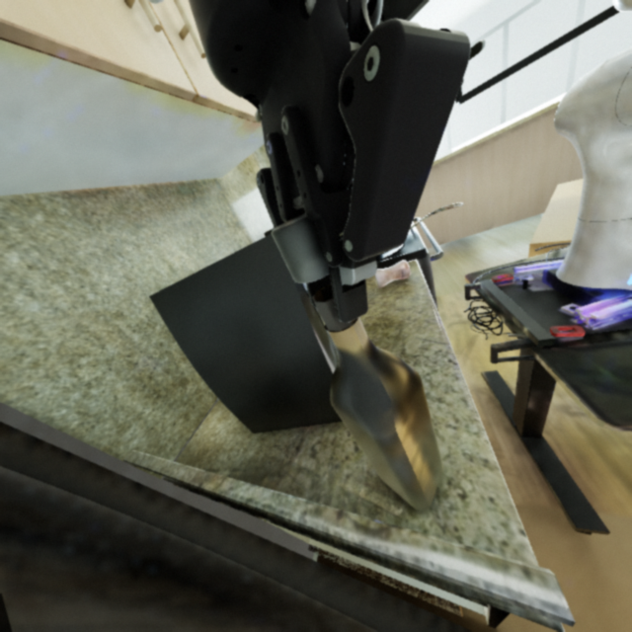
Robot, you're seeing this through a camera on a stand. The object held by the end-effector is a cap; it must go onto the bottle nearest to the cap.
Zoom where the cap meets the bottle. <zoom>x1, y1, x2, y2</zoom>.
<zoom>270, 180, 420, 330</zoom>
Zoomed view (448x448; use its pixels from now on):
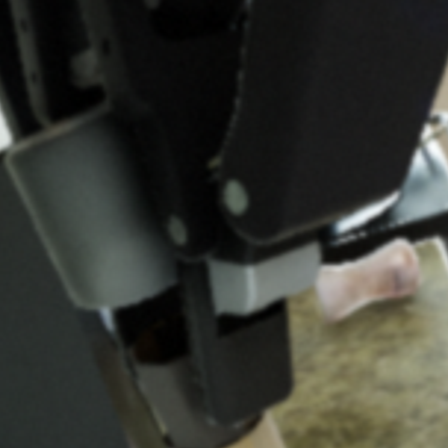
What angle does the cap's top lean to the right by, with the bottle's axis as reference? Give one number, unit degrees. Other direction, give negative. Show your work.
Leading end at [139, 275]
30 mm back along its center line: [82, 135]
If it were straight, that would be at [75, 138]
The difference has a component of 7.5 px to the right
At about 5.21 px/mm, that's 7.5 / 5.21 = 1.4 mm
Its top leans asin(1.4 / 30) = 3° that way, so its leading end points to the left
Answer: 3
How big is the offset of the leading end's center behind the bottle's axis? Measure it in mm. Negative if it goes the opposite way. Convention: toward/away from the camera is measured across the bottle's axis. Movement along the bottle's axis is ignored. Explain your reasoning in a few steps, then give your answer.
Leading end at [139, 275], bottle at [175, 336]
Gap along the axis ≈ 17.0 mm
Pushed straight on, it lands at [169, 340]
Its miss has a component of 1.3 px toward the viewer
Scale that way ≈ 1.71 px/mm
Offset = 1.3 / 1.71 = 0.8 mm
Answer: -0.8
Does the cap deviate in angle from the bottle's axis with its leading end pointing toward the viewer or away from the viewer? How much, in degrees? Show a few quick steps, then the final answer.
If it were straight, the cap would be seen about 74° from end-on
It's seen about 71° from end-on
Its top leans 74 - 71 = 3° toward the viewer, so its leading end points away from the viewer
Answer: away, 3°
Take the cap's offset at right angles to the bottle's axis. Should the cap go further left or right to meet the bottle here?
right
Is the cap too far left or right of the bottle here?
left
